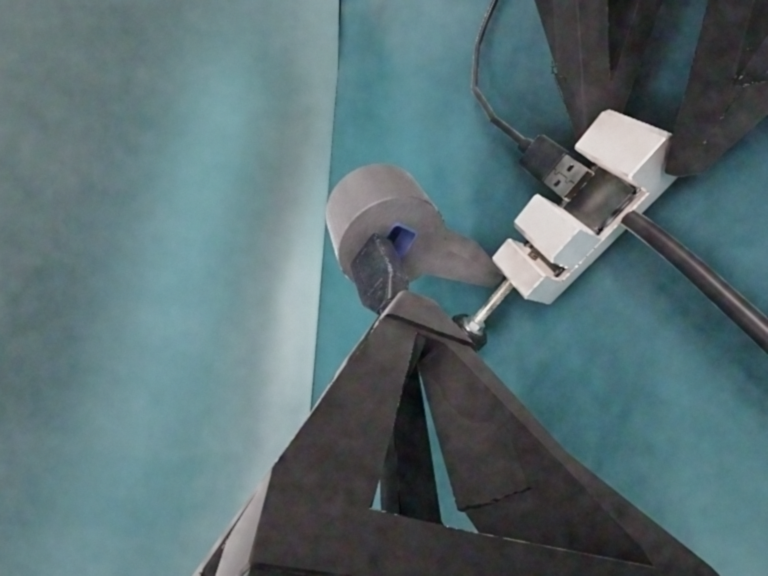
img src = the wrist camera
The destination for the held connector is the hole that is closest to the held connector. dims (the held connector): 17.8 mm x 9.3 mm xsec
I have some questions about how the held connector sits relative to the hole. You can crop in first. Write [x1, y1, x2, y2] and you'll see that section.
[290, 200, 430, 340]
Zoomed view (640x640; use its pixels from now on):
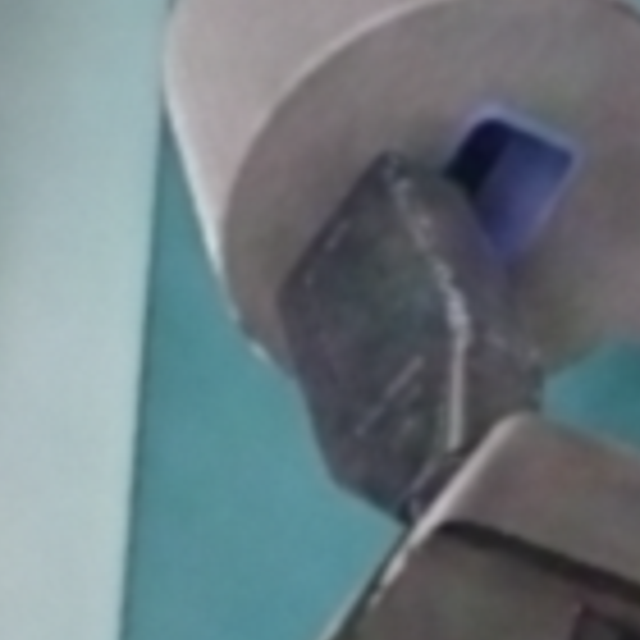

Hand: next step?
Turn the held connector 7.3° counterclockwise, as seen from its back end. Shift the held connector 9.0 mm right and 4.4 mm away from the camera. Then guide it straight in.

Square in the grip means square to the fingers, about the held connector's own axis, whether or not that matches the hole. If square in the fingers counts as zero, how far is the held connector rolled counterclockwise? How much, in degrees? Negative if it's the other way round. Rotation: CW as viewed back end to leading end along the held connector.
-11.0

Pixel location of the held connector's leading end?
(365, 241)

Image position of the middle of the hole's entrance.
(474, 222)

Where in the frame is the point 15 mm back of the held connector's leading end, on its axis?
(410, 355)

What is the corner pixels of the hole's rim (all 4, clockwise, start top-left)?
(479, 113), (582, 151), (469, 319), (369, 291)

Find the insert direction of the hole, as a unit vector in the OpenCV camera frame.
[-0.27, -0.66, 0.70]

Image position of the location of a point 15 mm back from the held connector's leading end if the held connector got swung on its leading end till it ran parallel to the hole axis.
(413, 356)

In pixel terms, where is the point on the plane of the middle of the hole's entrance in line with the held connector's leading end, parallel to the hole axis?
(361, 230)

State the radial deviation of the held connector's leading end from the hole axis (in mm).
10.0
